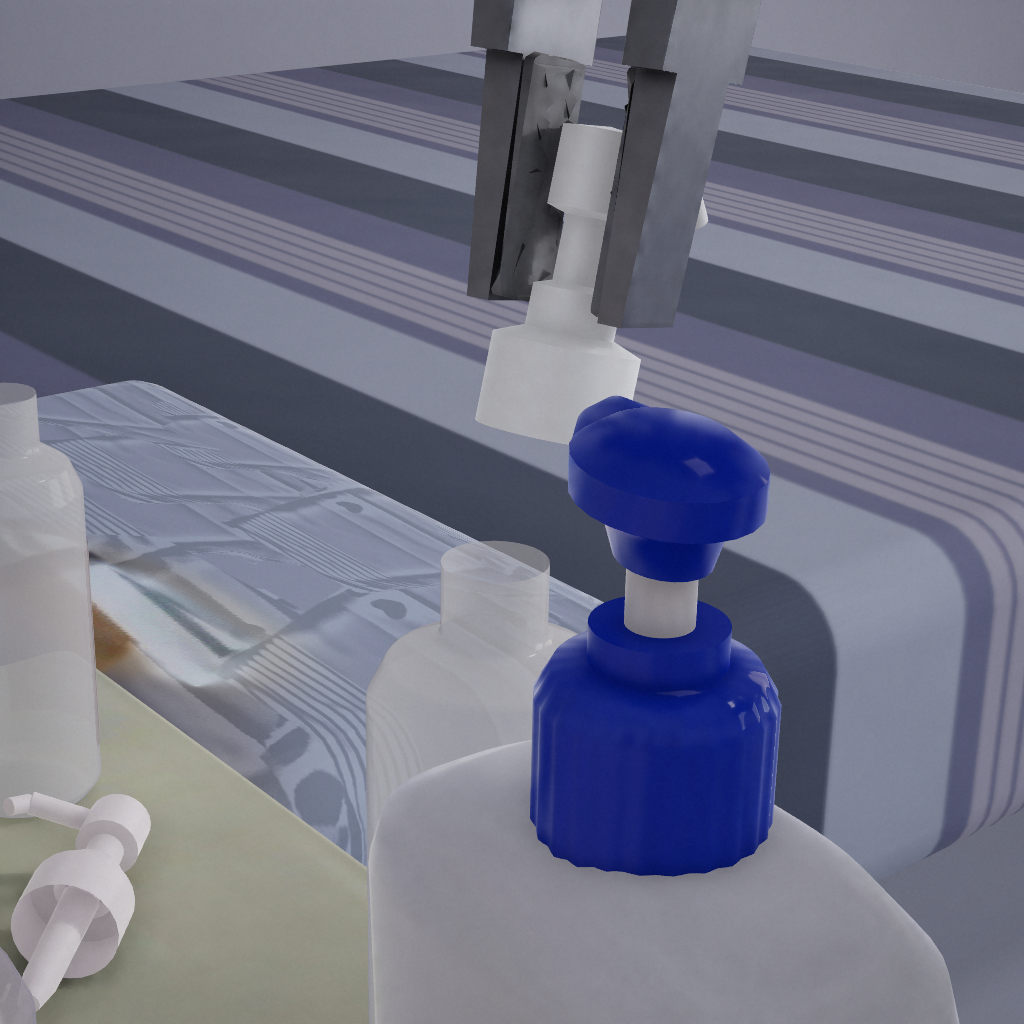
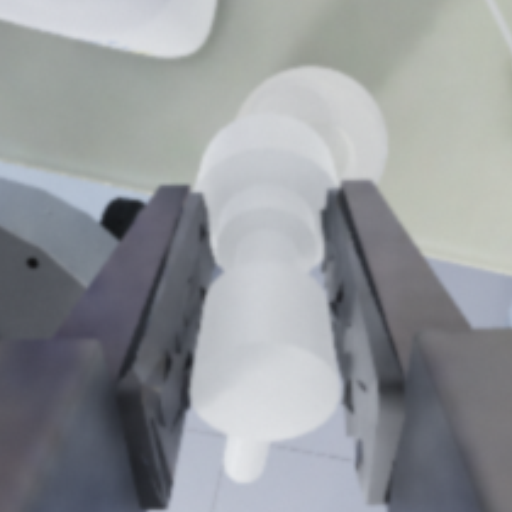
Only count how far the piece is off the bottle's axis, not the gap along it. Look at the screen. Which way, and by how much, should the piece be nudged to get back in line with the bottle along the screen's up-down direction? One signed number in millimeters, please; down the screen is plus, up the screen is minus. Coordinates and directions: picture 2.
+1 mm

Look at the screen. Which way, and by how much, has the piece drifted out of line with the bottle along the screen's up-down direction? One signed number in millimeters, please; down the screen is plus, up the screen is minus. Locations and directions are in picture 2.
-1 mm

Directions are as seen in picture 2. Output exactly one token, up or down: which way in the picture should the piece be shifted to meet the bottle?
down

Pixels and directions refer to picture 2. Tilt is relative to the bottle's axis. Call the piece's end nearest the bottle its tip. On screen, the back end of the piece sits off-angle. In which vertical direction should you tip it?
Up

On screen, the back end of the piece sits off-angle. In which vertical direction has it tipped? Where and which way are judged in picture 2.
Down

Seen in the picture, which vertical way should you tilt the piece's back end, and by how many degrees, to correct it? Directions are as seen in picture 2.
Up, 19.0°

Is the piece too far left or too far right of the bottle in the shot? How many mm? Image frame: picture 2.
Left, 11 mm
